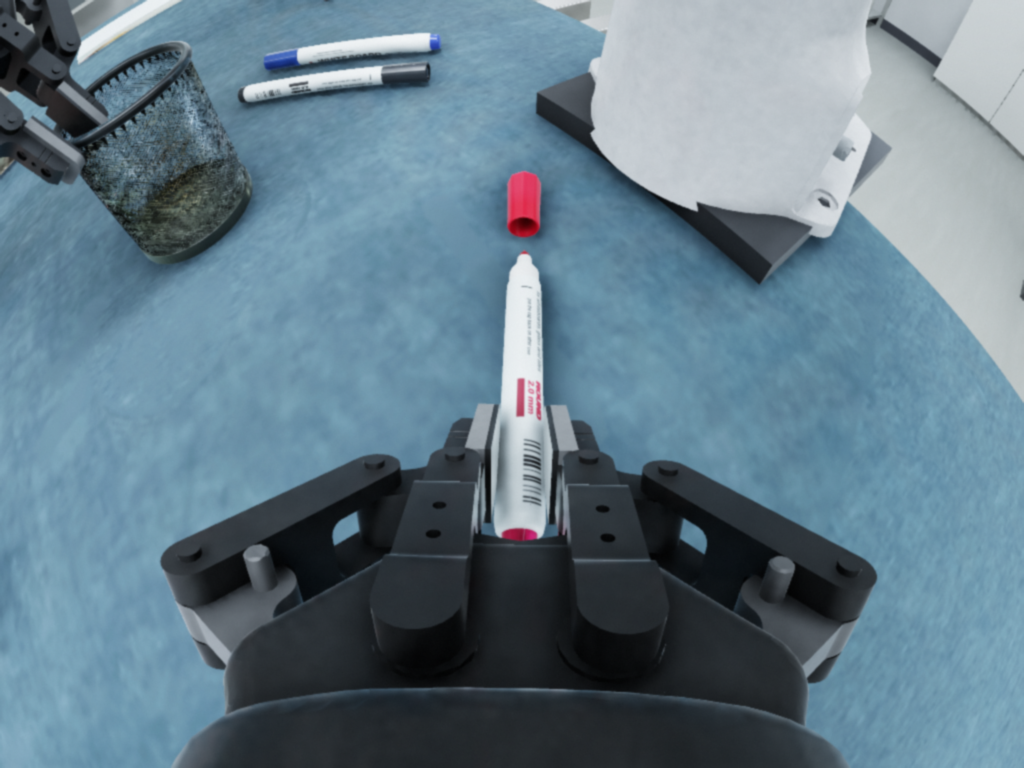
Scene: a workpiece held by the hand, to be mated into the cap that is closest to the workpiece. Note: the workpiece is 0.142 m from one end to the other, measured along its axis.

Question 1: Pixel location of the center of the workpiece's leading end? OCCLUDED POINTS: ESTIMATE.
(524, 251)
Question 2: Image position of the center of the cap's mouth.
(523, 227)
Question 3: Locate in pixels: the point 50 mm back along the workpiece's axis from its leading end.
(523, 326)
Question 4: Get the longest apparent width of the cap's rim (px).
28 px
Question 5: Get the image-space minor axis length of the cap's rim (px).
19 px
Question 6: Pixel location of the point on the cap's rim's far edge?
(523, 236)
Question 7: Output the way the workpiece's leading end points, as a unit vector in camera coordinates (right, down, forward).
[0.03, -0.78, 0.63]
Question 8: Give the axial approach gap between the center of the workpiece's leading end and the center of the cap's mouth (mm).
13.0 mm
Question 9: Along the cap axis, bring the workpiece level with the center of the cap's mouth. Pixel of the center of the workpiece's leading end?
(524, 231)
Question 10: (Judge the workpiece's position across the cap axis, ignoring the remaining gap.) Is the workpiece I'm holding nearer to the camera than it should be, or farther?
It's farther than it should be.
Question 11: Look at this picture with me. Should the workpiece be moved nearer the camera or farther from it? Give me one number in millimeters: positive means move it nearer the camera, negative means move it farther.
+3.0 mm
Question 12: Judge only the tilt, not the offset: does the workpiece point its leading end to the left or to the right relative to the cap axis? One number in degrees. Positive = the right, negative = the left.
0.0
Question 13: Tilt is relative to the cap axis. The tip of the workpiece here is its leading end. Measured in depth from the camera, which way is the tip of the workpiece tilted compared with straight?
Away from the camera
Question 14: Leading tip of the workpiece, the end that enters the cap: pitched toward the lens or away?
Away
